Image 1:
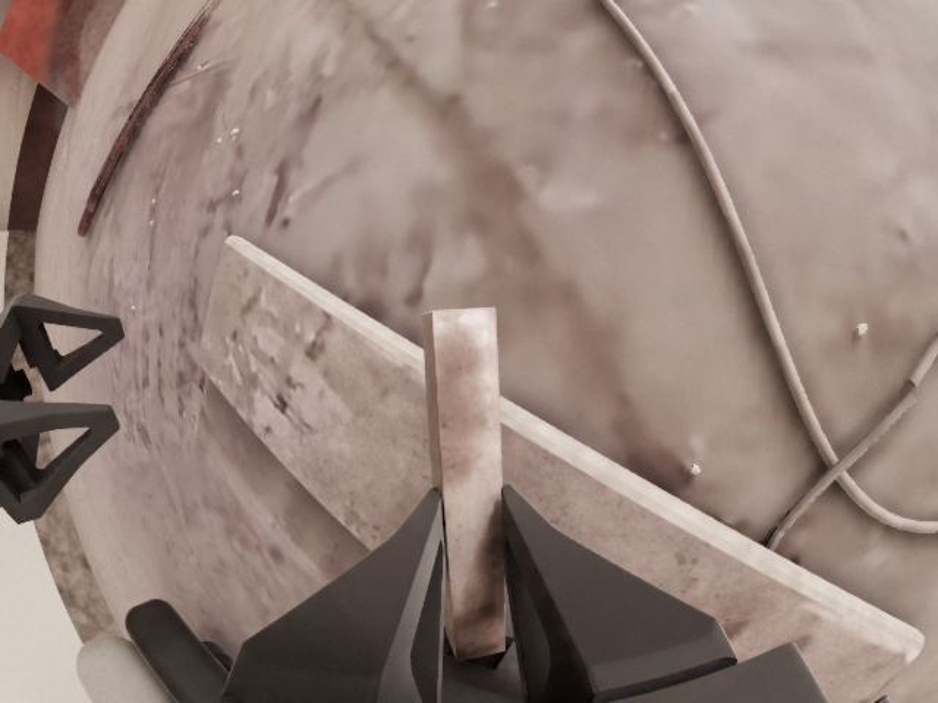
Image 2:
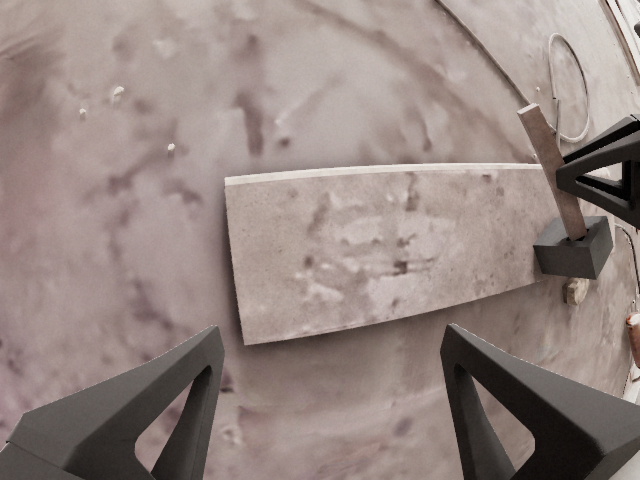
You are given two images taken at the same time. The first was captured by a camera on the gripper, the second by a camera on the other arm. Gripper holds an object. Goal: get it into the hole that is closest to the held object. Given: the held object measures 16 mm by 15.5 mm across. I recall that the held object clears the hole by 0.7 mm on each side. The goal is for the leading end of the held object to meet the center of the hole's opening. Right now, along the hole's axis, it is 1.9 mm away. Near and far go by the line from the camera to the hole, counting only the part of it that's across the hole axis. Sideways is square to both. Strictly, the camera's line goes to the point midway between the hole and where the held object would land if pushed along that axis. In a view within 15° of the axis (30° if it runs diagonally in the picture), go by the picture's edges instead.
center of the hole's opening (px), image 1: x=481, y=646
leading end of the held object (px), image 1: x=474, y=642
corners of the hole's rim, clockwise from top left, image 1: x=469, y=626, x=515, y=638, x=495, y=670, x=445, y=654
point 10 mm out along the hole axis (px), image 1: x=481, y=626
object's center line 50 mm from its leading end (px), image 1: x=467, y=514
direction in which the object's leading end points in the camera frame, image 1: [0.05, 1.00, 0.06]
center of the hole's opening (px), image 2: x=577, y=234
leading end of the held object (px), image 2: x=577, y=233
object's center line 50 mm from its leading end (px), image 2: x=558, y=178
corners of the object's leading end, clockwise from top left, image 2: x=566, y=233, x=582, y=226, x=588, y=234, x=571, y=242
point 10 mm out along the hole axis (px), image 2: x=574, y=223
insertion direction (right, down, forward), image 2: [0.54, 0.83, 0.18]
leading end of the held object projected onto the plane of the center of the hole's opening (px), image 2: x=577, y=235
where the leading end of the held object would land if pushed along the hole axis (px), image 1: x=474, y=646

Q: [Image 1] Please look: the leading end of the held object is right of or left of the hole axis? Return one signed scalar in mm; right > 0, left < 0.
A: -2

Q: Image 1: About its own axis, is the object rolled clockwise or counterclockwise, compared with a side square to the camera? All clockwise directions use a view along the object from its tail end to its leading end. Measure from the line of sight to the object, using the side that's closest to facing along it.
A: counterclockwise

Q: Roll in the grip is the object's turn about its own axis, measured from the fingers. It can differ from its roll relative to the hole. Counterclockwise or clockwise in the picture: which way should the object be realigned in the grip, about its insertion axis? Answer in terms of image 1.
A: clockwise

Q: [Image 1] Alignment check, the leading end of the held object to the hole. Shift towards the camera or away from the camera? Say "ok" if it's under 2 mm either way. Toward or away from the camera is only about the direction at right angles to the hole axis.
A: ok

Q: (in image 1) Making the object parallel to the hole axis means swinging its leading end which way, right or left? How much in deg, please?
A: left, 1°
